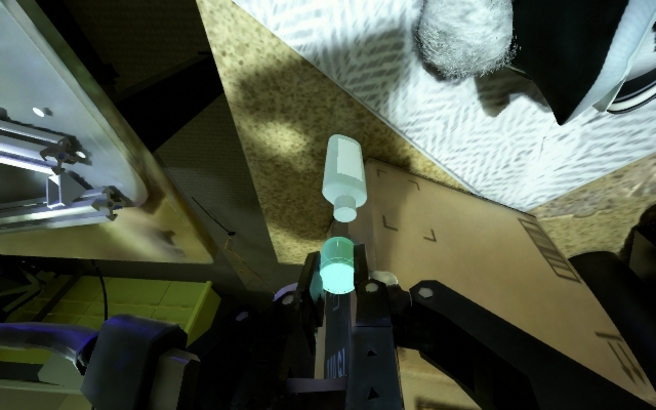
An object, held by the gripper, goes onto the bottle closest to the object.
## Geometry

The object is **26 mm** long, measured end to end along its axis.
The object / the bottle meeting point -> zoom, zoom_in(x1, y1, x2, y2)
zoom_in(260, 180, 410, 330)
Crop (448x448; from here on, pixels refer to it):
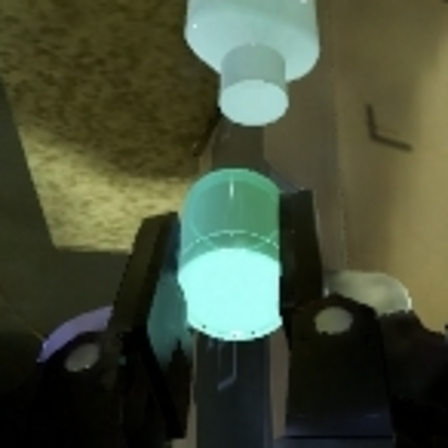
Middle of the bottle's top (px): (253, 103)
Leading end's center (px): (234, 210)
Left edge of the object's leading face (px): (183, 209)
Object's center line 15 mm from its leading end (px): (234, 257)
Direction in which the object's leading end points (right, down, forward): [0.05, -0.43, 0.90]
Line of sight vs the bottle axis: 49°
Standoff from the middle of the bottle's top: 32.7 mm
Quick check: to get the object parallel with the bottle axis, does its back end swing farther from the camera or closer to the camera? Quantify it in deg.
21° farther
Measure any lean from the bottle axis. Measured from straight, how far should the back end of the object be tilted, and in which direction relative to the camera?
21°, away from the camera
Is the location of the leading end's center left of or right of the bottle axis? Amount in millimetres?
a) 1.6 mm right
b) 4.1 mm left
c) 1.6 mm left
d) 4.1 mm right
b
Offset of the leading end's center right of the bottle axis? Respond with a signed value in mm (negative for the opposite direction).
-4.1
